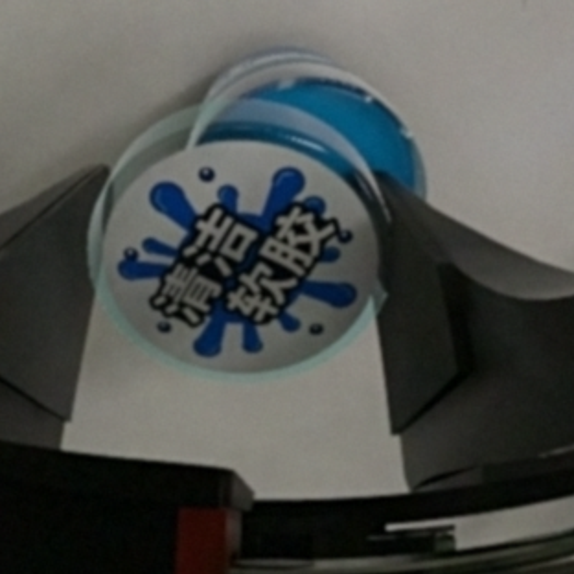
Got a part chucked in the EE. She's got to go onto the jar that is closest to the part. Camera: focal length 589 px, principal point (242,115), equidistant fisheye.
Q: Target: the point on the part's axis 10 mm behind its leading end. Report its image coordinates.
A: (240,257)
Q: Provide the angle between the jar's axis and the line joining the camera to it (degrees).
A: 22
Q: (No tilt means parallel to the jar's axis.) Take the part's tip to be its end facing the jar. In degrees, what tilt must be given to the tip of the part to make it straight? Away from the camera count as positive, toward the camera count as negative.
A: +5°
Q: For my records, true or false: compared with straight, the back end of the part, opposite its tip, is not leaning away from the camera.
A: False
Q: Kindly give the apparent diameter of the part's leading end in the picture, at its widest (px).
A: 280
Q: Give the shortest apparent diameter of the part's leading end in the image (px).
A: 245
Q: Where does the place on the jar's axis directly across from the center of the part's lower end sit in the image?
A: (312,222)
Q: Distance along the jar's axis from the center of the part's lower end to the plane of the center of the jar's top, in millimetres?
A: 12.1 mm
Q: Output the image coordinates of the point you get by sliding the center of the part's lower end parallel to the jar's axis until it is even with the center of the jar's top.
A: (241,215)
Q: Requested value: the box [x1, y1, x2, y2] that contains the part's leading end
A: [103, 98, 382, 344]
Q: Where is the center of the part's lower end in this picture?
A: (241,235)
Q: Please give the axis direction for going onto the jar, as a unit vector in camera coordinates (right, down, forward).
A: [-0.01, -0.22, 0.98]
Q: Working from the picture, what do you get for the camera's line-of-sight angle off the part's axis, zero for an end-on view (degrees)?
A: 29
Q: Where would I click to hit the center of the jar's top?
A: (307,204)
